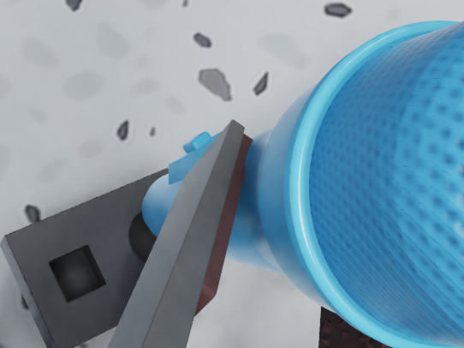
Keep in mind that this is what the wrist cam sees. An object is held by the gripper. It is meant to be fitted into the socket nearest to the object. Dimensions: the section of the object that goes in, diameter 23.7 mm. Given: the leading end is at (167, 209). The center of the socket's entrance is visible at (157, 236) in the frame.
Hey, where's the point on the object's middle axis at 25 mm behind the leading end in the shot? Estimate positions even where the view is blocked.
(180, 208)
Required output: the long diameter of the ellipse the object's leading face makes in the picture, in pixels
53
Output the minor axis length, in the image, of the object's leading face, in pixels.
51
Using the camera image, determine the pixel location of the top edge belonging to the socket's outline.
(157, 207)
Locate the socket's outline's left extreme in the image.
(128, 234)
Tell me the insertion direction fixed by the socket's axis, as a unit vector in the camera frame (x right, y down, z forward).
[-0.30, 0.24, 0.92]
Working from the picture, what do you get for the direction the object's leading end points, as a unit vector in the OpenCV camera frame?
[-0.19, 0.01, 0.98]
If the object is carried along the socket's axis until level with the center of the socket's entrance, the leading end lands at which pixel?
(163, 212)
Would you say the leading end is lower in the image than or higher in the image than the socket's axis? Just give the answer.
Higher
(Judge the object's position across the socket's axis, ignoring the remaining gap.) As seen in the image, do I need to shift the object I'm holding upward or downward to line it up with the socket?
downward
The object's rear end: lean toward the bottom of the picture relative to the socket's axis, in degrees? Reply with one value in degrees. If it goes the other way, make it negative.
13.4
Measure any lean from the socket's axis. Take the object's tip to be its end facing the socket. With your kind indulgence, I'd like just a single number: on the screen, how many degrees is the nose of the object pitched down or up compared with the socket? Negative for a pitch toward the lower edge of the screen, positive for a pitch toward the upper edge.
+13.4°
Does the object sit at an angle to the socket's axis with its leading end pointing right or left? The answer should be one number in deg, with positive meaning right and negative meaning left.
6.2
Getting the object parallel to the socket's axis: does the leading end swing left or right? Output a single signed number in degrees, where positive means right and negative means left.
-6.2
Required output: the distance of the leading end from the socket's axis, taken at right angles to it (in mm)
11.6
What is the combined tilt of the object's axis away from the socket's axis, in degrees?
14.8
